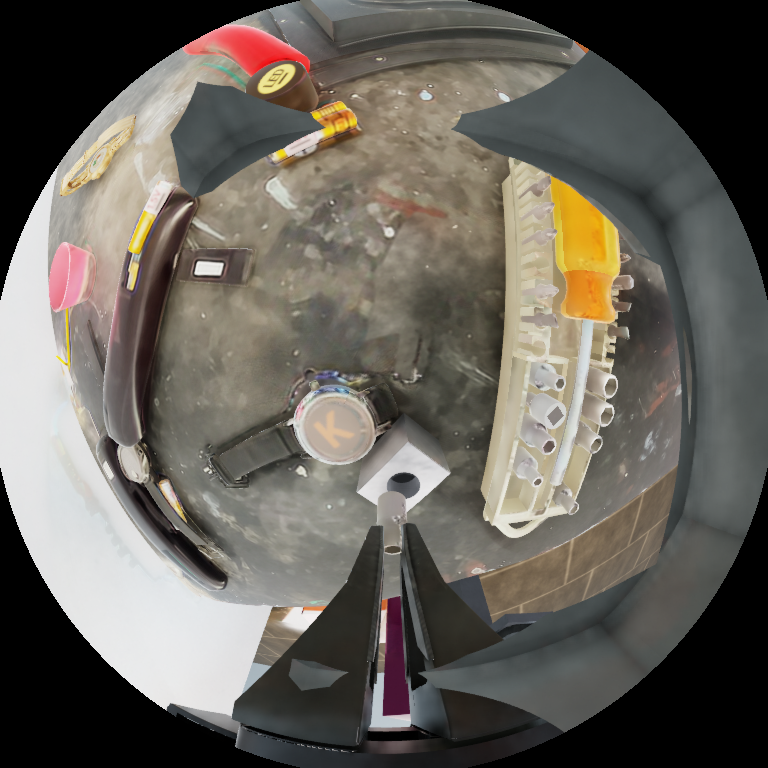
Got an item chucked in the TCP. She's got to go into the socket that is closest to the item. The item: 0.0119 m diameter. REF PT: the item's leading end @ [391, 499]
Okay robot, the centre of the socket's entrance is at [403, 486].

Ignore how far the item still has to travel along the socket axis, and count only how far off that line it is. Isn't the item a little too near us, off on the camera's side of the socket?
No
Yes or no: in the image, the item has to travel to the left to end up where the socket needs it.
No
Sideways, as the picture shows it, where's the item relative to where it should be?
Too far left
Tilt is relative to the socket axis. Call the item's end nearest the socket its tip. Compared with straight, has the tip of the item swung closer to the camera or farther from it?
closer
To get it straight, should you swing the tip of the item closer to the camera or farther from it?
farther
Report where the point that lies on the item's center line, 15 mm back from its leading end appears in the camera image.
[392, 528]
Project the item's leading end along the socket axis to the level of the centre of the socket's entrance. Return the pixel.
[391, 492]
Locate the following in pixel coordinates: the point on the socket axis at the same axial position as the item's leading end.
[404, 493]
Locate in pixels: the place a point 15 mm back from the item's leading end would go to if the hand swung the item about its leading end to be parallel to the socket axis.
[391, 523]
